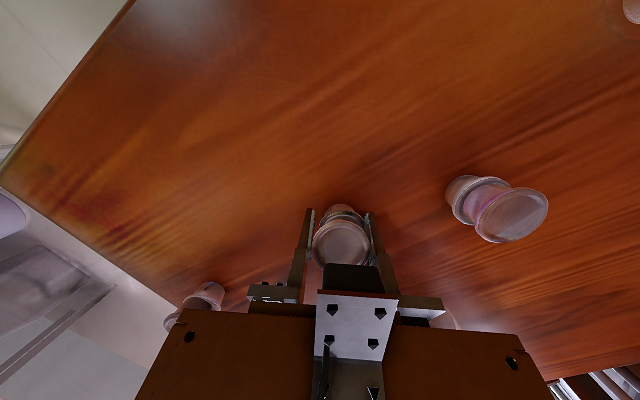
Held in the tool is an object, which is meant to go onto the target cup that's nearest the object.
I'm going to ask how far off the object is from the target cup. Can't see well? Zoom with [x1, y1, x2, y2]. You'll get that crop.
[300, 180, 400, 280]
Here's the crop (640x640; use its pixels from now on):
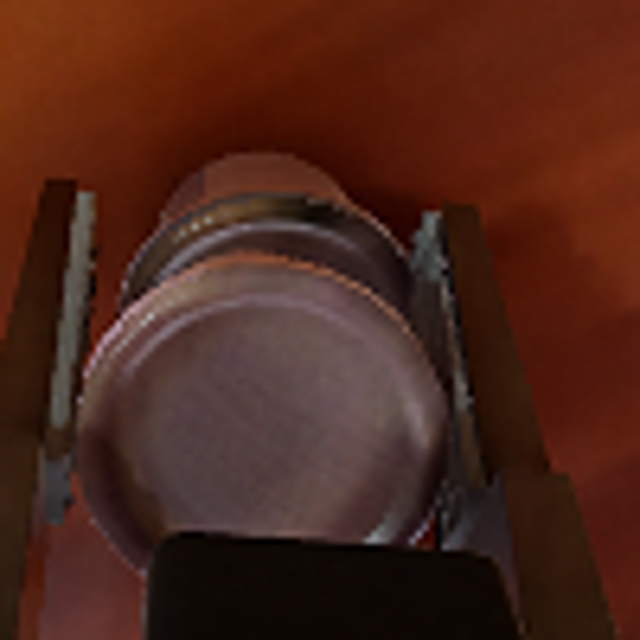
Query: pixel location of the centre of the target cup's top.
(270,336)
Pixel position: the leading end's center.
(247,361)
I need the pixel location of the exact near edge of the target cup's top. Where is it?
(255,203)
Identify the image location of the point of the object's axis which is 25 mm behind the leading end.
(261,448)
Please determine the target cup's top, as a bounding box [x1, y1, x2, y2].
[118, 203, 426, 456]
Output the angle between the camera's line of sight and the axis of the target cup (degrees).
36.3 degrees
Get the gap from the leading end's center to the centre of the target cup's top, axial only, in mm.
5.2 mm
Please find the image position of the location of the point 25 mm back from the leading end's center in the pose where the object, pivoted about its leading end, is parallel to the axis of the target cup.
(261,500)
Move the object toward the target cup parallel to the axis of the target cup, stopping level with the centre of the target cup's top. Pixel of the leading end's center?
(244,338)
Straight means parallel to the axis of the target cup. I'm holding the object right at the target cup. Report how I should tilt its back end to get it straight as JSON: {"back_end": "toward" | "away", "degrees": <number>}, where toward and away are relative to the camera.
{"back_end": "away", "degrees": 15.4}
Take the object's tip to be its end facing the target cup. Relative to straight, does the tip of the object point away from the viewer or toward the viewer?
away
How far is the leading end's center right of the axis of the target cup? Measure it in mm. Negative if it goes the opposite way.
-3.5
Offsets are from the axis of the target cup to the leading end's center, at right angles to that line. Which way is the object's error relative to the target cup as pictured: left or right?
Left
